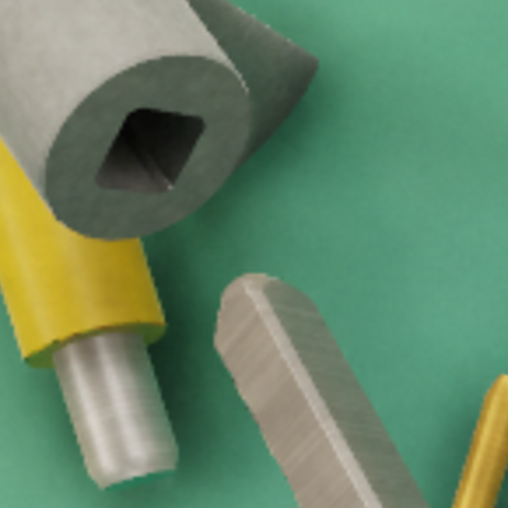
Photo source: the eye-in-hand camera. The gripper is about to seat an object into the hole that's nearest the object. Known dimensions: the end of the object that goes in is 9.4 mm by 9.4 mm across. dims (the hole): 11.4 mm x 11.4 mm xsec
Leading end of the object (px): [247, 292]
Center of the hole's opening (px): [150, 152]
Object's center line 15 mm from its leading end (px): [303, 395]
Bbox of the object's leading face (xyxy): [214, 266, 279, 318]
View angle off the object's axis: 53°
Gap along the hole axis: 23.2 mm
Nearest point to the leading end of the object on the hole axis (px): [253, 299]
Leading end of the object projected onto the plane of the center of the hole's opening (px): [143, 144]

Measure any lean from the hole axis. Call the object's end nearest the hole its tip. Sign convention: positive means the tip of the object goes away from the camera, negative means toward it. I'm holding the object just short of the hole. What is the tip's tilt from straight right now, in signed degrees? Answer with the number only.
4

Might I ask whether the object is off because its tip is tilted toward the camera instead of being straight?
No

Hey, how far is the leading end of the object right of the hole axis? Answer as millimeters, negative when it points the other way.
-0.1

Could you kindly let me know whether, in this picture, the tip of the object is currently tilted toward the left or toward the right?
The tip is tilted toward the right.

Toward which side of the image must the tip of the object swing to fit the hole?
Left

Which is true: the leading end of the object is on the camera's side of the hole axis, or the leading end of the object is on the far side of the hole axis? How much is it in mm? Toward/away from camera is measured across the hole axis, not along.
1.8 mm to the camera's side

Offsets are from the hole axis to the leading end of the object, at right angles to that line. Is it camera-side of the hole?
Yes.

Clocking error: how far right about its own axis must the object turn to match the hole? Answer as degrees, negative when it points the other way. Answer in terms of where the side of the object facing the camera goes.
-3
